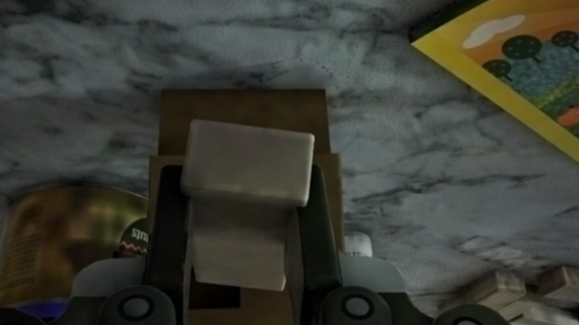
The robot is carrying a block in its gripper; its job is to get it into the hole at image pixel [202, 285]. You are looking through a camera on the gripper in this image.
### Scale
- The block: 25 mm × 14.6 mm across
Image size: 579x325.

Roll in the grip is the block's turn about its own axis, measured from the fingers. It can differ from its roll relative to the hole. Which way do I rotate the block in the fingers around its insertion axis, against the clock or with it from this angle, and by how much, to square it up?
Against the clock, 7.0°

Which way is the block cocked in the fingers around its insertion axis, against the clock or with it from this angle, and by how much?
With the clock, 7.0°

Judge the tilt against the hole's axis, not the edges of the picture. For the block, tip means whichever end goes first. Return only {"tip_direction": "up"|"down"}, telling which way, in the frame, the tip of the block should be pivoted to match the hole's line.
{"tip_direction": "up"}

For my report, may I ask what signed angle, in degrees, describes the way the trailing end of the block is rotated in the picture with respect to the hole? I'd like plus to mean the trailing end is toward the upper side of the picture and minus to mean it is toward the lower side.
+11.2°

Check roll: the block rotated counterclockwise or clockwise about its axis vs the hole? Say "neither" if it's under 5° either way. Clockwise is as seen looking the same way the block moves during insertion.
clockwise

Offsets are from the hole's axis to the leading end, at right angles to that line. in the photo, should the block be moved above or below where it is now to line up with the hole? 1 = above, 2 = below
2
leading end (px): [242, 262]
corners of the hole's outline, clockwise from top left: [164, 264], [240, 262], [240, 307], [164, 310]
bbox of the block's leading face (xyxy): [195, 233, 288, 292]
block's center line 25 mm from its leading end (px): [244, 236]
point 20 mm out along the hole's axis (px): [199, 282]
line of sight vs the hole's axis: 3.8°
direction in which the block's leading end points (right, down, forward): [-0.11, 0.43, 0.90]

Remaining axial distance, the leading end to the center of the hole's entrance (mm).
Unclear when looking along the axis: roughly 30 to 57 mm. A side view would settle it.
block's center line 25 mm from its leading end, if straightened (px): [243, 254]
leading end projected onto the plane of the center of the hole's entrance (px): [241, 273]
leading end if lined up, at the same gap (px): [195, 277]
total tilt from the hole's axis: 11.2°
